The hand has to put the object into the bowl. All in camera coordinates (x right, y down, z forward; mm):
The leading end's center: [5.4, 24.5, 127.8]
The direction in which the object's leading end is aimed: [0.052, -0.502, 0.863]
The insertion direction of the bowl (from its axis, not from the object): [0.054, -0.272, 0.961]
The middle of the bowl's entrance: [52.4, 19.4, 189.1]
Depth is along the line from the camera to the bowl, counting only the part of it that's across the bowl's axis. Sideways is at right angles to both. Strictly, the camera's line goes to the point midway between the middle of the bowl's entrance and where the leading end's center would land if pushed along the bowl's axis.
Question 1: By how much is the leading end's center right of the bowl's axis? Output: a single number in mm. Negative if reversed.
-37.9

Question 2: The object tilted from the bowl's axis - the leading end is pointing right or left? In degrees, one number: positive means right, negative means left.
4

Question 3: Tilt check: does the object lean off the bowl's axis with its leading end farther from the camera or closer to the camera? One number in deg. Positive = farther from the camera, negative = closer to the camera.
-14

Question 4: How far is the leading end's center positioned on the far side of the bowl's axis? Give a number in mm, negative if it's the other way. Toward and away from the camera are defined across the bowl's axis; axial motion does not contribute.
-24.7
